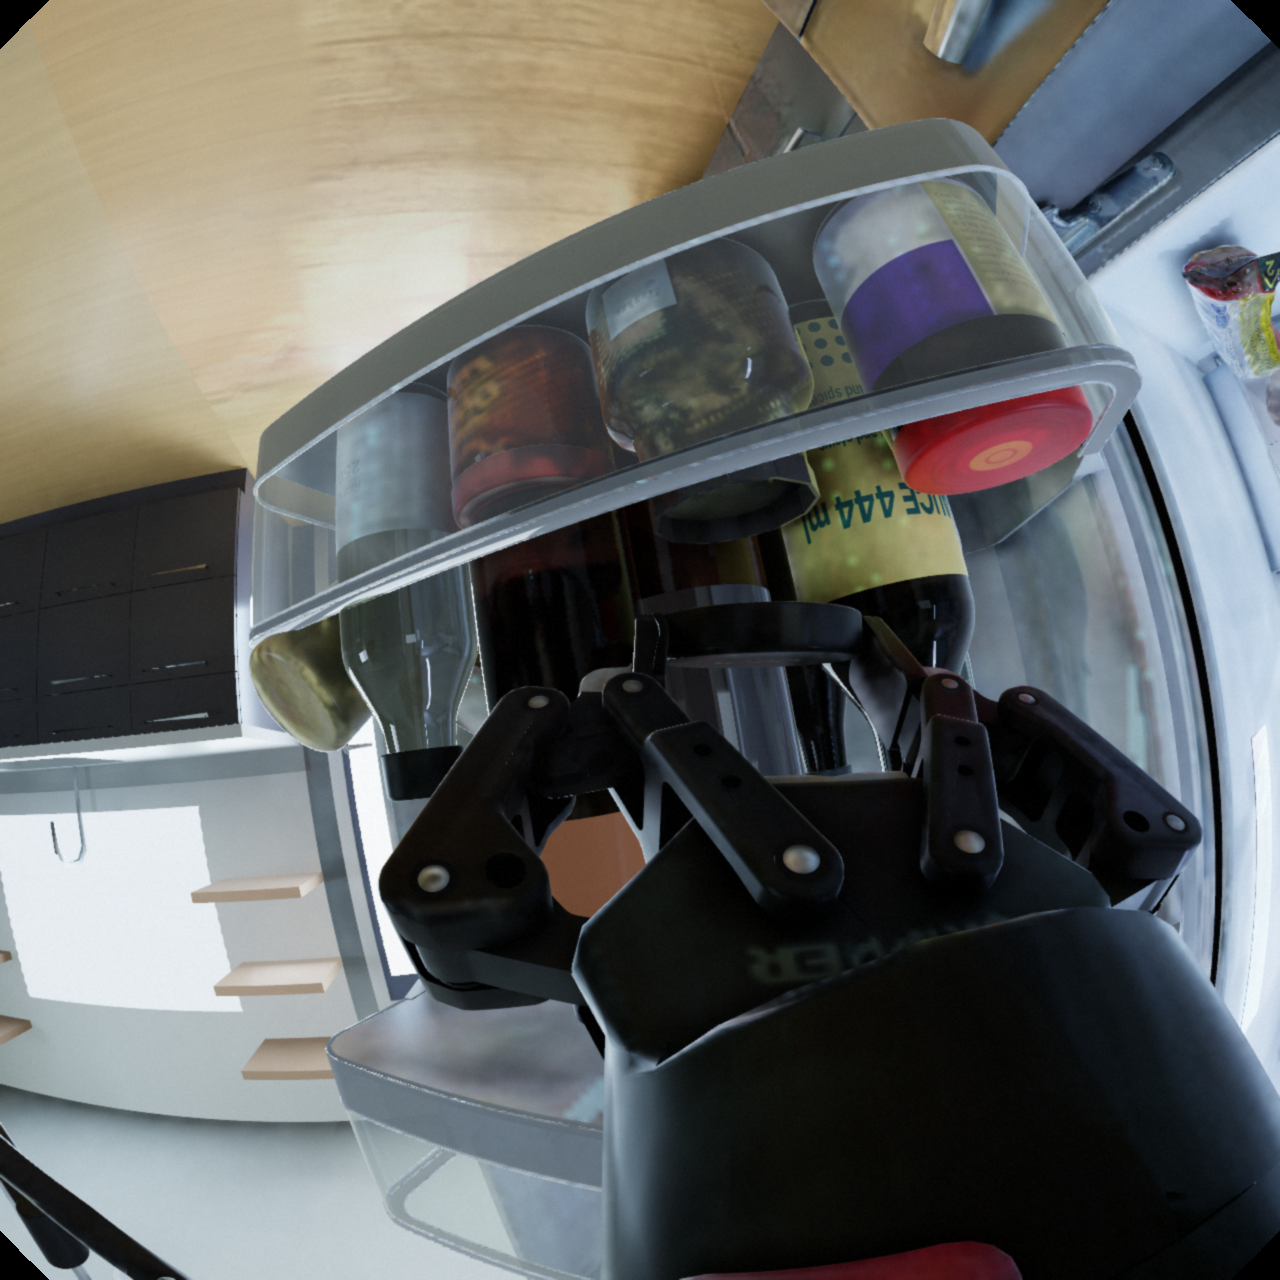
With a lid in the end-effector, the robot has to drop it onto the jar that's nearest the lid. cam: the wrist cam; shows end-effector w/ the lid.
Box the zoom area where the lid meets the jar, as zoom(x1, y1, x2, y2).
zoom(590, 350, 950, 710)
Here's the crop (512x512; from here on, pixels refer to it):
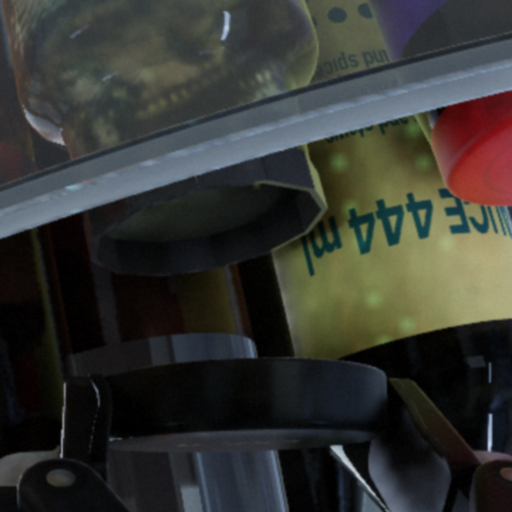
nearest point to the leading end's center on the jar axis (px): (240, 386)

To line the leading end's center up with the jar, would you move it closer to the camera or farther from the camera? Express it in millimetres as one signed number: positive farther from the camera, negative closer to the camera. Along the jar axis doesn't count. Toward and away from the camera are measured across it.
5.4
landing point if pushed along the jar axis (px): (206, 226)

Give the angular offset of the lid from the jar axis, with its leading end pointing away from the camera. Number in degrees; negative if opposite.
-0.9

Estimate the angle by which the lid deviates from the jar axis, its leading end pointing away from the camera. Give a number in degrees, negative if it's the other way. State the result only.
-0.9

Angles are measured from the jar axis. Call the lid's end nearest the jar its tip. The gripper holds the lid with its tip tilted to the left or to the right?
The tip is tilted to the right.
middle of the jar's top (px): (208, 235)
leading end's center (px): (238, 382)
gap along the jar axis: 33.5 mm
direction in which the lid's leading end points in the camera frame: [-0.01, -0.99, 0.11]
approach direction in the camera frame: [-0.16, -0.97, 0.16]
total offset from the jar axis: 5.4 mm
